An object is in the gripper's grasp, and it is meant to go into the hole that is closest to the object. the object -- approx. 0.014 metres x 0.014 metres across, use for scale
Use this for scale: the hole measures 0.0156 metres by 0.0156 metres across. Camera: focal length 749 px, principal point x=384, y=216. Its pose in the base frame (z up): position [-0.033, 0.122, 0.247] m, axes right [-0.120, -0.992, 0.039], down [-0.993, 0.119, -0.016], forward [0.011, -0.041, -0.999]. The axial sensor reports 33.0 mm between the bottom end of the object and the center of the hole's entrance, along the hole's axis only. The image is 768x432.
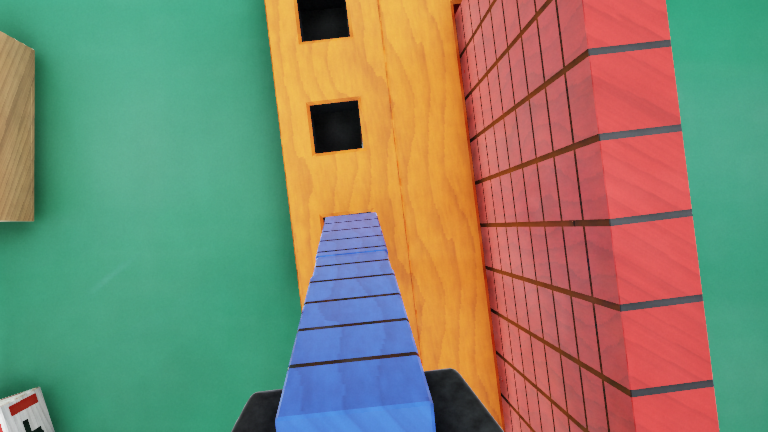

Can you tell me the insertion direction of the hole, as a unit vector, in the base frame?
[0.00, 0.00, -1.00]
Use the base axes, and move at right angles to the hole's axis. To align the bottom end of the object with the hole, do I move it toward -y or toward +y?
+y
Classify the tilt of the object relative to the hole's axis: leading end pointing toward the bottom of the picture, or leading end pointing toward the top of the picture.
Up
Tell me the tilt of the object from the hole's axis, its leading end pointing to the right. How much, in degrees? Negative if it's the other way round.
0
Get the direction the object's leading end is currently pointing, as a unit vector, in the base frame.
[0.14, -0.01, -0.99]
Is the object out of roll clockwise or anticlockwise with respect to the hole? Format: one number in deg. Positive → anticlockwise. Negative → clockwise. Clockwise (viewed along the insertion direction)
-1
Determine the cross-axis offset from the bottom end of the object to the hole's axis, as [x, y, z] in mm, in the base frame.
[-0.1, 1.1, 0.0]
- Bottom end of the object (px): x=353, y=239
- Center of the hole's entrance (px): x=350, y=238
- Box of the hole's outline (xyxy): [321, 210, 378, 267]
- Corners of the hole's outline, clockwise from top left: x=321, y=216, x=372, y=210, x=378, y=261, x=327, y=267
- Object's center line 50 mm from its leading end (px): x=354, y=277
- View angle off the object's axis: 9°
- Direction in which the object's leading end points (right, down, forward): [-0.05, -0.12, 0.99]
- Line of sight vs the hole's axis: 1°
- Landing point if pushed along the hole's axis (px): x=353, y=238
